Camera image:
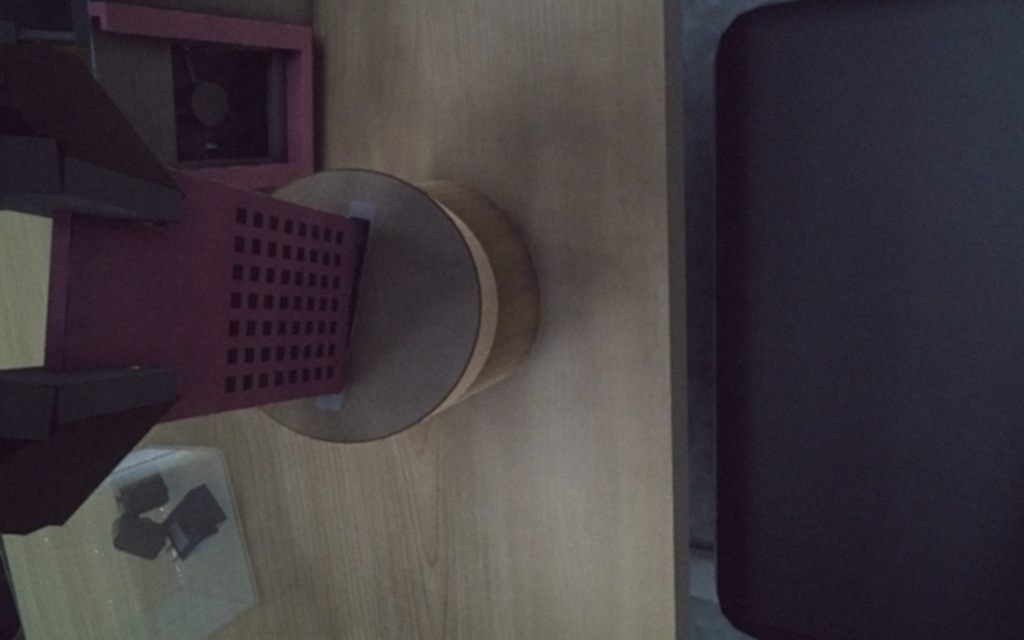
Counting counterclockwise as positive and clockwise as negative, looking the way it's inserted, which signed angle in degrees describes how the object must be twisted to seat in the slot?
-6°

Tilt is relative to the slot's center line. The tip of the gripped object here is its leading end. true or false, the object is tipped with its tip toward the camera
true

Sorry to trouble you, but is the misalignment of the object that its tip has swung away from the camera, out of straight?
No
